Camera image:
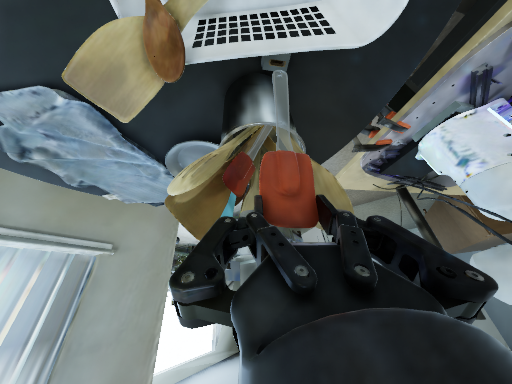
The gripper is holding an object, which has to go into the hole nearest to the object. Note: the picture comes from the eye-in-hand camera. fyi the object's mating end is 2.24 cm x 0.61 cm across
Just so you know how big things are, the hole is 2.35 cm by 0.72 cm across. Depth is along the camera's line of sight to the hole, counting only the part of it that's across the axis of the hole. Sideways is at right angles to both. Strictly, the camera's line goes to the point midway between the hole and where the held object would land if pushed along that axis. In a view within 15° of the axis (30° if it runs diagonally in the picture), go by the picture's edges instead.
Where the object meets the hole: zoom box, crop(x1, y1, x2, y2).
crop(250, 20, 350, 120)
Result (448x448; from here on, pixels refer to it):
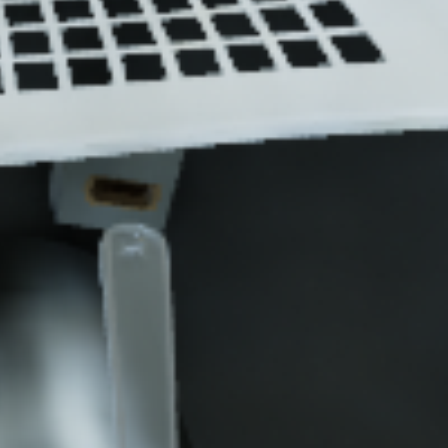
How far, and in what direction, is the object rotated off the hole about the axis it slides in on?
6 degrees counterclockwise
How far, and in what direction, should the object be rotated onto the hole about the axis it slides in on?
6 degrees clockwise
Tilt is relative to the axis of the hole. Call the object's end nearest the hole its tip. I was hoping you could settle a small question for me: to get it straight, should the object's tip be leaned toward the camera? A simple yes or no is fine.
No
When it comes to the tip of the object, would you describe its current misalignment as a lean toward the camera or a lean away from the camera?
Toward
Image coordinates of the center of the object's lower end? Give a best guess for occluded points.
(131, 228)
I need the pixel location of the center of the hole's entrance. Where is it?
(122, 193)
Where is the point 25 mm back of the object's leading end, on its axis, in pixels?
(134, 270)
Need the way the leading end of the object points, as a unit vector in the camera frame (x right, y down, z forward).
[0.02, -0.89, 0.46]
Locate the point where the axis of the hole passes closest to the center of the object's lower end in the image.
(131, 222)
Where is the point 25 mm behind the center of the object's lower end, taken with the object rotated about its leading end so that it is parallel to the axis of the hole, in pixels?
(142, 264)
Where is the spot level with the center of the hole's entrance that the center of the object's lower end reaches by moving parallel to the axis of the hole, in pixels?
(122, 199)
